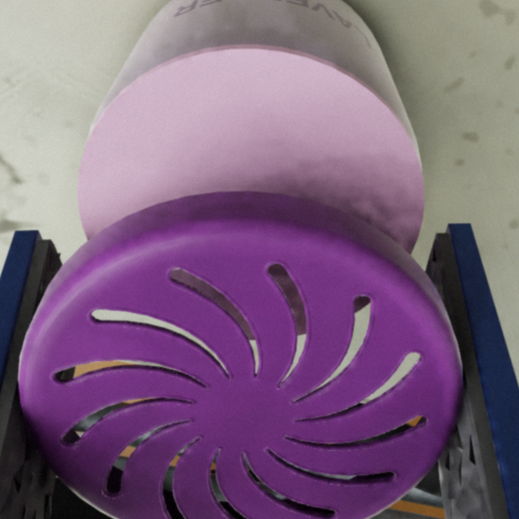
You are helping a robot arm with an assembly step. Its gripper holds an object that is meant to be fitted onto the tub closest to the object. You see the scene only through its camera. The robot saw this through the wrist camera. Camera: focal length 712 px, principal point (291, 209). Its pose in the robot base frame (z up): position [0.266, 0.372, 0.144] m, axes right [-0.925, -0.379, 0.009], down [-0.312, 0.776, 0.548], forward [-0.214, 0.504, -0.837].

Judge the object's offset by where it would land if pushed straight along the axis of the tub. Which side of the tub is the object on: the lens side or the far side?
the far side
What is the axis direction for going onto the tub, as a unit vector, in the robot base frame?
[0.00, 0.00, -1.00]
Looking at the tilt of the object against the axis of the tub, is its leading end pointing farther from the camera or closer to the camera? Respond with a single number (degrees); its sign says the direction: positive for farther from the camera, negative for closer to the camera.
+3
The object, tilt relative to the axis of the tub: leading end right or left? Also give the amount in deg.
1° left
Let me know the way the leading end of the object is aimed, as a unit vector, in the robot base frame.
[0.00, 0.06, -1.00]
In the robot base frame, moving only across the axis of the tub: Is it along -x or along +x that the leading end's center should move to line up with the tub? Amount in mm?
5 mm +x
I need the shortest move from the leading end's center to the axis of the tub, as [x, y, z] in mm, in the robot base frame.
[4.7, -13.3, 0.0]
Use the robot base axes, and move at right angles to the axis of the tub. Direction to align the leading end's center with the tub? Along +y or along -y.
-y
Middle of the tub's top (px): (251, 213)
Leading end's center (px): (244, 374)
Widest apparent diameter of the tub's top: 348 px
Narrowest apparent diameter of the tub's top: 290 px
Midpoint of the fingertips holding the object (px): (247, 276)
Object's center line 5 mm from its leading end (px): (243, 398)
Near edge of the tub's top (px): (262, 47)
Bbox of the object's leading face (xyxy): [30, 191, 453, 509]
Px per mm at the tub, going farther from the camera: 5.1
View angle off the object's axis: 43°
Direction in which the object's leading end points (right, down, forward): [-0.03, -0.50, 0.86]
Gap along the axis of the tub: 22 mm
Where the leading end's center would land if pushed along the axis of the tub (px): (250, 280)
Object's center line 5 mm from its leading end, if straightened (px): (243, 399)
